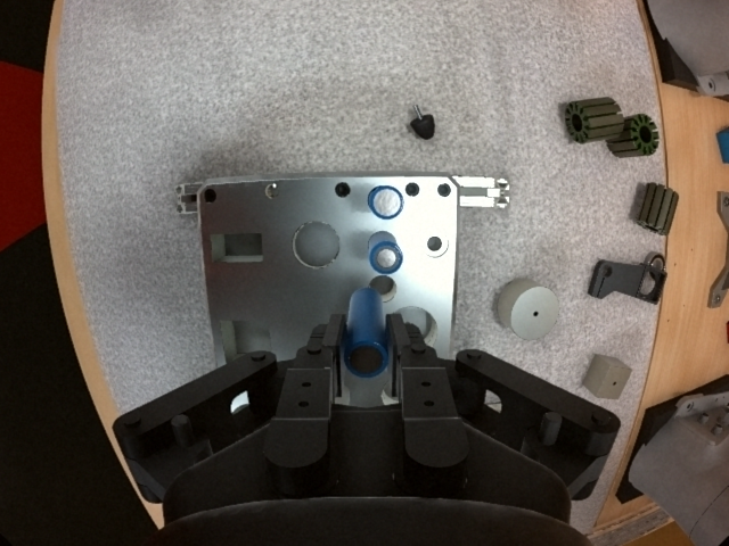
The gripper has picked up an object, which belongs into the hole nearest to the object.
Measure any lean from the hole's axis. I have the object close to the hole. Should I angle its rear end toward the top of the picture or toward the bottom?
Top
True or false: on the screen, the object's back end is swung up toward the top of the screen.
False
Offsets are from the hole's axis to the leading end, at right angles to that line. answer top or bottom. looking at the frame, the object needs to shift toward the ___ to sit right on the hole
bottom
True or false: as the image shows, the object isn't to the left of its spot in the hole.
False
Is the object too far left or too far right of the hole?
left
